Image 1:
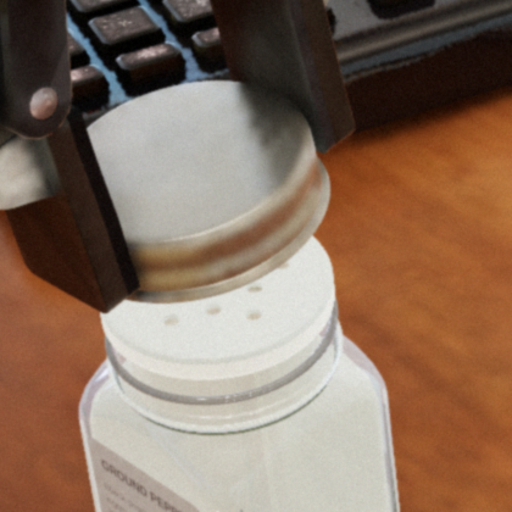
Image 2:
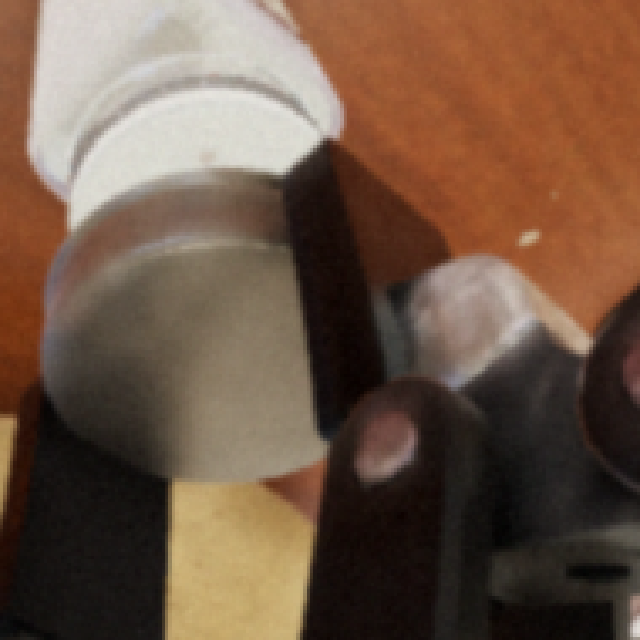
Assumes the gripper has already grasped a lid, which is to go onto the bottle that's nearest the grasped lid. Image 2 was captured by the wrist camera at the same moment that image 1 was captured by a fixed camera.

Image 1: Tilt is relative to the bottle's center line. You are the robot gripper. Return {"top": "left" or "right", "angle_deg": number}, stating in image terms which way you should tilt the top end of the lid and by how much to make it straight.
{"top": "right", "angle_deg": 7}
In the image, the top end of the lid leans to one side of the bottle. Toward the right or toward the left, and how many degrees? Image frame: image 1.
Toward the left, 7°
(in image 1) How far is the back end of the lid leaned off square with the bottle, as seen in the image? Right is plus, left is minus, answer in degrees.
-7°
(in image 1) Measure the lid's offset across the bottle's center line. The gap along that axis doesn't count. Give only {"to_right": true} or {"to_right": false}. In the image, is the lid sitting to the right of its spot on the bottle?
{"to_right": false}
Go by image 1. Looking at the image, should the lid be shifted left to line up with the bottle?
No
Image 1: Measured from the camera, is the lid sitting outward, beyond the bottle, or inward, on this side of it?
Inward
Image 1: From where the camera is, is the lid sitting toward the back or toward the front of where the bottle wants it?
front
